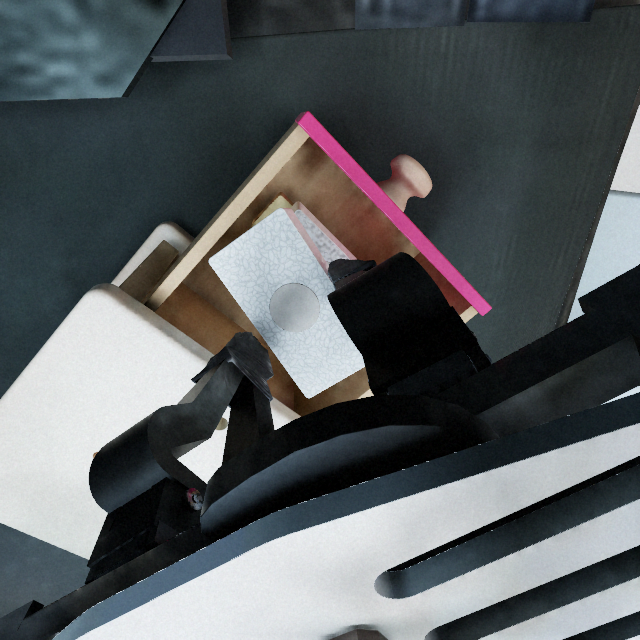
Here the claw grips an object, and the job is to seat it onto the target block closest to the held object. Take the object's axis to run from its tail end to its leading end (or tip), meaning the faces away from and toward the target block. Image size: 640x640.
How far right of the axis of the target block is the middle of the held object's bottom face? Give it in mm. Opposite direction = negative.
-11.1

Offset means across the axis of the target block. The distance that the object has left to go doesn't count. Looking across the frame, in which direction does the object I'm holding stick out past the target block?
To the left.
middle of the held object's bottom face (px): [301, 298]
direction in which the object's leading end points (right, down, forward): [0.08, -0.26, 0.96]

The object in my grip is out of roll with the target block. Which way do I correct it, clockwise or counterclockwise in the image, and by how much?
Counterclockwise, by 11°.
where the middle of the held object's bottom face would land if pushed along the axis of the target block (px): [300, 271]

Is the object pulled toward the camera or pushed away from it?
pulled

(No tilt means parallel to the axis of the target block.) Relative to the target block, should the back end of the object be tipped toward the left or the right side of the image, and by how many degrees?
Toward the right side, 7 degrees

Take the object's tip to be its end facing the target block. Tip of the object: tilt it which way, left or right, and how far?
7° to the left
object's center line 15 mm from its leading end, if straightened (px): [302, 313]

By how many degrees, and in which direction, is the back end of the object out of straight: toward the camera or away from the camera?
13°, toward the camera

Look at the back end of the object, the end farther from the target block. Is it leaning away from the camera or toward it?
Toward it
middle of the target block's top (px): [322, 280]
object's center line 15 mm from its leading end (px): [297, 306]
